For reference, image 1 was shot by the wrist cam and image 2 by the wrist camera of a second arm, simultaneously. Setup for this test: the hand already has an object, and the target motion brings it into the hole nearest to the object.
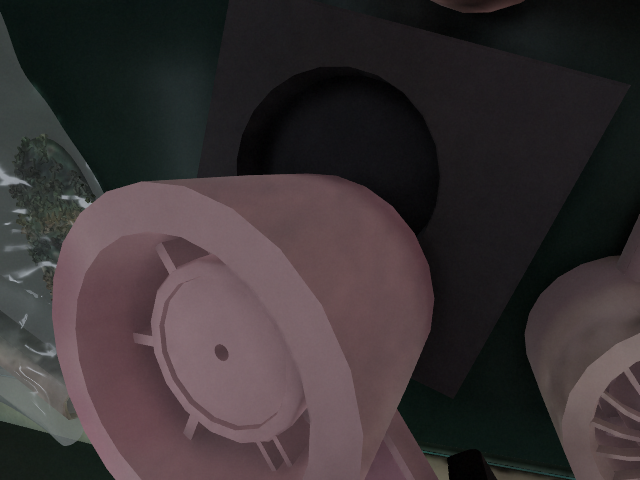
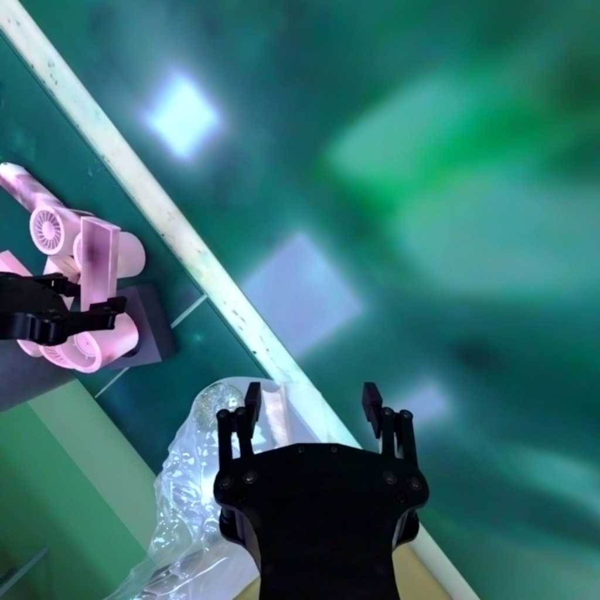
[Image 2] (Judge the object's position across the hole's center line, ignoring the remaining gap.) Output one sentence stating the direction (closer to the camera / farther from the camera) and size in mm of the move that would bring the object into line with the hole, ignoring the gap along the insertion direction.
Move it 24 mm farther from the camera.
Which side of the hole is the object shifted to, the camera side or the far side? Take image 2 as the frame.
The camera side, 24 mm.
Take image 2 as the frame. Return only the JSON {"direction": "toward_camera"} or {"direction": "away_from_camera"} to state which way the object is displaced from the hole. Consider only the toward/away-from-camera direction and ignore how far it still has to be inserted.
{"direction": "toward_camera"}
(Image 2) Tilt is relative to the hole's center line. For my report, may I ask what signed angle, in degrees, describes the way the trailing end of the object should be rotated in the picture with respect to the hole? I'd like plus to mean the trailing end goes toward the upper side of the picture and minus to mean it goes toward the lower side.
+7°
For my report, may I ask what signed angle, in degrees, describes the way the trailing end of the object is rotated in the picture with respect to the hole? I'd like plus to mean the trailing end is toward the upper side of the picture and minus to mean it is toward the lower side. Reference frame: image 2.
-7°
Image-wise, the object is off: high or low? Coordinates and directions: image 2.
High
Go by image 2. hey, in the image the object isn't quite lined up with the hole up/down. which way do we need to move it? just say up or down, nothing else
down
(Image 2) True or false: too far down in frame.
False
